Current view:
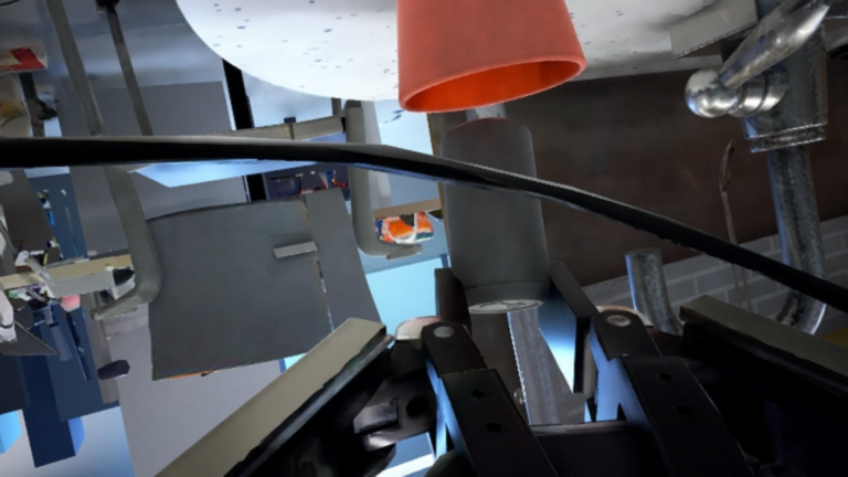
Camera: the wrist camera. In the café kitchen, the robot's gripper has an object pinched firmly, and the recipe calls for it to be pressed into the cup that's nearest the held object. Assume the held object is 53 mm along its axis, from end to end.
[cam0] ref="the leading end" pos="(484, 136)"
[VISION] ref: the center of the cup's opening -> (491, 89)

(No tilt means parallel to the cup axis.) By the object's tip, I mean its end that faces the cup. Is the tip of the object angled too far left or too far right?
Too far right
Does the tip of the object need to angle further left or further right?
Further left
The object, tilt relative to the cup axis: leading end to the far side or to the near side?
far side
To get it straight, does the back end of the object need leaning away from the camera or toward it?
Away from the camera
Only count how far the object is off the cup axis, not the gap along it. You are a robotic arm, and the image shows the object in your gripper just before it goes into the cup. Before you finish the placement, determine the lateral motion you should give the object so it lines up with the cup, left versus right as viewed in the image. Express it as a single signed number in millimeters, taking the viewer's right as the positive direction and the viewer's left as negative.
+5 mm
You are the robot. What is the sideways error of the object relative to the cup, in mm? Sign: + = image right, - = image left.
-5 mm
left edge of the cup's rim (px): (406, 107)
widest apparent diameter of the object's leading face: 89 px
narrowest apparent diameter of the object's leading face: 39 px
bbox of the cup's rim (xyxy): [406, 61, 579, 111]
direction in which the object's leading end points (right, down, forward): [-0.07, -0.96, 0.28]
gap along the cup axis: 1.4 cm
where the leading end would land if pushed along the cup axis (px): (476, 92)
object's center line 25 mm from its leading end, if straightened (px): (498, 215)
